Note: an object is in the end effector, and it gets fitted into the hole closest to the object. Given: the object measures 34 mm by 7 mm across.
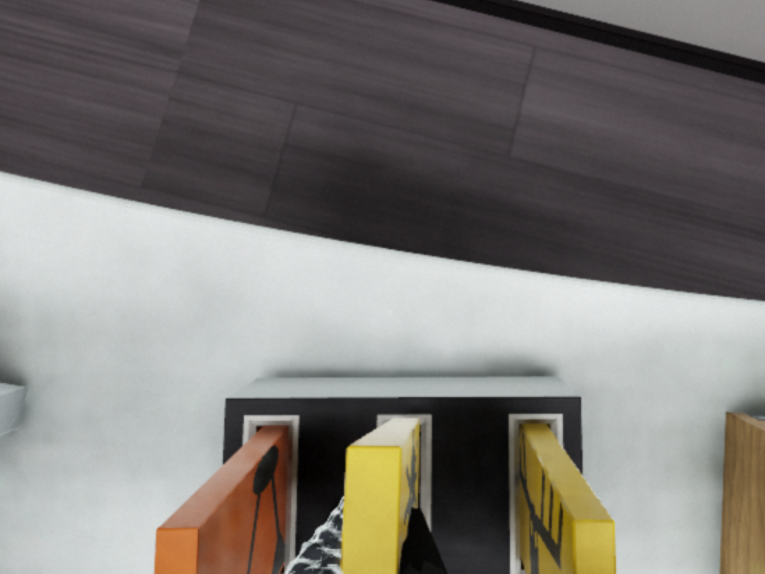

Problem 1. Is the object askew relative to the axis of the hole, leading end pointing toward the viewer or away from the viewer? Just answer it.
Away

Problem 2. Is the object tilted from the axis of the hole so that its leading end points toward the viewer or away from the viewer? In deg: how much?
Away, 10 degrees

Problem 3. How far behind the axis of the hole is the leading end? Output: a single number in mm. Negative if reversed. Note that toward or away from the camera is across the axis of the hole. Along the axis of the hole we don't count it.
-3.8

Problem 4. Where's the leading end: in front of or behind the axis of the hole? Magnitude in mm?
In front, 3.8 mm

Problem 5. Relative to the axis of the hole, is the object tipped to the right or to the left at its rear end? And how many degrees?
Left, 2 degrees

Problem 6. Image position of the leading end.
[404, 491]

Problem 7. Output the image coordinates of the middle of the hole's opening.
[403, 499]

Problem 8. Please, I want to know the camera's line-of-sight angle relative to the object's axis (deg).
8 degrees

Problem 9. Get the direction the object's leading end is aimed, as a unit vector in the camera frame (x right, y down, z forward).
[-0.02, 0.30, 0.95]

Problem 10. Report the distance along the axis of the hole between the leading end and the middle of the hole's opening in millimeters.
5.7 mm
